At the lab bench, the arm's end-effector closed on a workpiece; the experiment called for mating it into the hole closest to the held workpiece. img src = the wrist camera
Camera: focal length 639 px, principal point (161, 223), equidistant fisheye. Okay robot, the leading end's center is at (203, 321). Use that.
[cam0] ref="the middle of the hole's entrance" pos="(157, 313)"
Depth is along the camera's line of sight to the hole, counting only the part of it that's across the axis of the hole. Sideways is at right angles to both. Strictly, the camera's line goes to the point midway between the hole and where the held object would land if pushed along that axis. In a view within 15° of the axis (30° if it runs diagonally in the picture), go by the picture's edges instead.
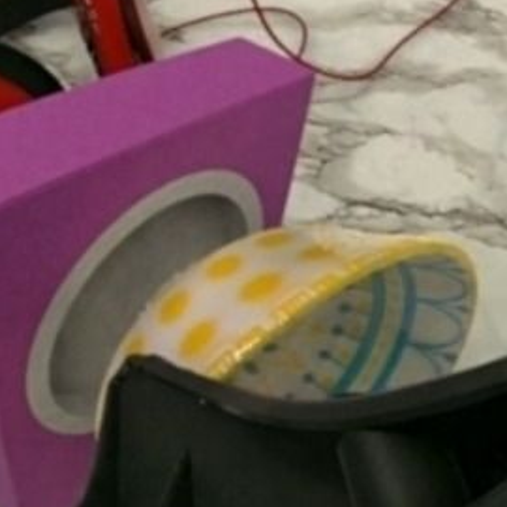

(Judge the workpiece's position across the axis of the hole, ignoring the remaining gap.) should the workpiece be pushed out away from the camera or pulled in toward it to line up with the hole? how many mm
pulled in toward the camera, 15.3 mm
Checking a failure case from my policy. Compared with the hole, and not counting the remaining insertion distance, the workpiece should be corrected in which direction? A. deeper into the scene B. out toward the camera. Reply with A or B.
B
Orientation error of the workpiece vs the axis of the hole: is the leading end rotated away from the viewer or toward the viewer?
away
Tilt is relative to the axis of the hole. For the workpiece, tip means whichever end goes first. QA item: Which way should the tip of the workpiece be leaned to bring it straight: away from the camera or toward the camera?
The tip should be leaned 11° toward the camera.
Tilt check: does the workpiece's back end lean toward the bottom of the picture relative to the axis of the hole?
yes
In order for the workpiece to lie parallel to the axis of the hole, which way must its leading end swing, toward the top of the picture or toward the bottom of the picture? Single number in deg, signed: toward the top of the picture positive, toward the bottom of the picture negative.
-8
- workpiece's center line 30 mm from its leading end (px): (263, 387)
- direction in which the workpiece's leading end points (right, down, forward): [-0.51, -0.52, 0.69]
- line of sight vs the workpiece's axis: 55°
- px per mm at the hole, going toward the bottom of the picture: 3.5
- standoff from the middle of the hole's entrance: 6.0 mm
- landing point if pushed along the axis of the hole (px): (189, 310)
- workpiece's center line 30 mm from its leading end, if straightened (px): (279, 380)
